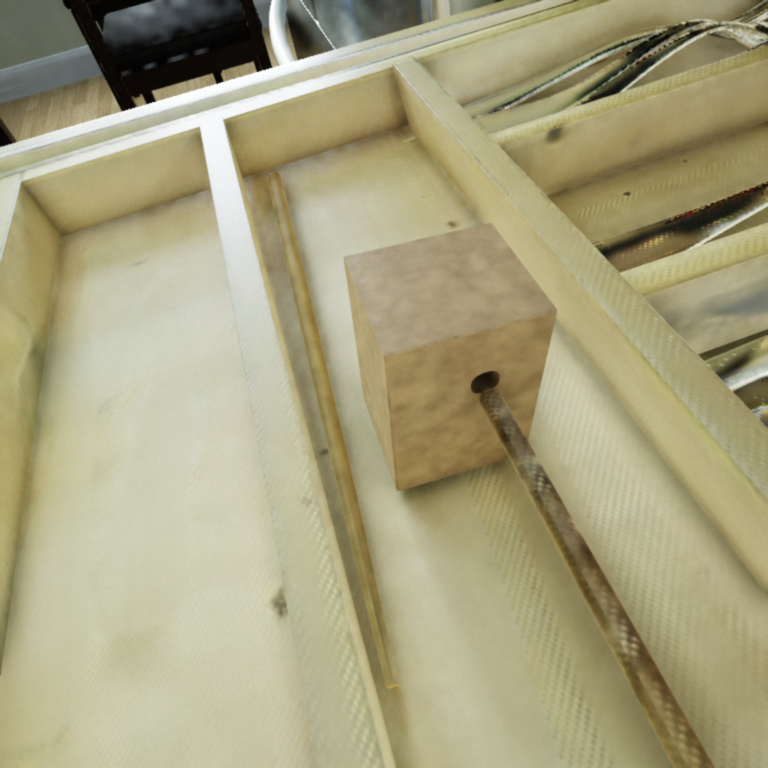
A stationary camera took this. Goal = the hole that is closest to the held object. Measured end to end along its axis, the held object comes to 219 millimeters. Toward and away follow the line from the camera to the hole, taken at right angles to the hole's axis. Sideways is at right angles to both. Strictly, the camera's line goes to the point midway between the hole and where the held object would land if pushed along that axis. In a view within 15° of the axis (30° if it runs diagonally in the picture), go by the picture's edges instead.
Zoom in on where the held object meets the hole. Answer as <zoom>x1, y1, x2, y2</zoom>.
<zoom>420, 330, 570, 480</zoom>
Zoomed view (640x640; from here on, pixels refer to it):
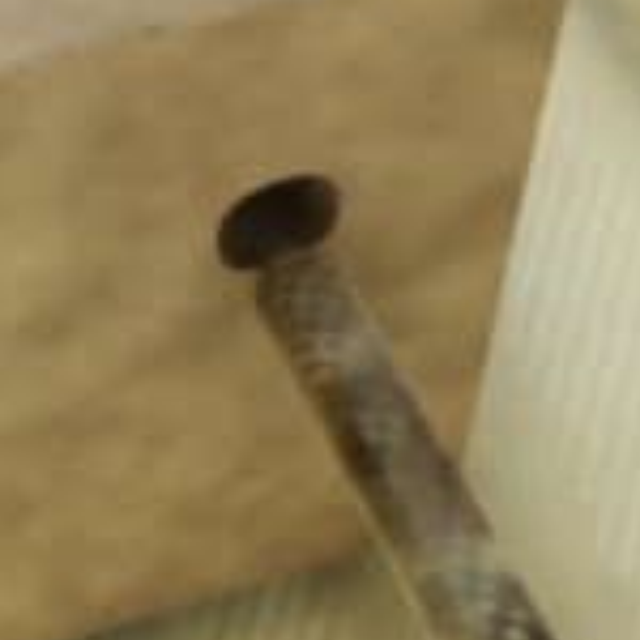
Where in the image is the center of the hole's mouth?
(278, 223)
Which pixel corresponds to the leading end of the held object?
(290, 273)
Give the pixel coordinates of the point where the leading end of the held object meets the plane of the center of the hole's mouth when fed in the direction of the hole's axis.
(280, 254)
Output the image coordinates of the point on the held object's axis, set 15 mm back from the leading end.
(406, 483)
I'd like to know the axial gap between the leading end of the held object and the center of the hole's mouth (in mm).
1 mm
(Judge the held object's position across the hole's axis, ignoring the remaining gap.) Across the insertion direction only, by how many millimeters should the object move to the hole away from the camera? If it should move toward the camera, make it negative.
-3 mm
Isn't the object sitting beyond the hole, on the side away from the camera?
Yes
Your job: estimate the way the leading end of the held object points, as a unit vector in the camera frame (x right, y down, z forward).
[-0.28, -0.71, 0.65]
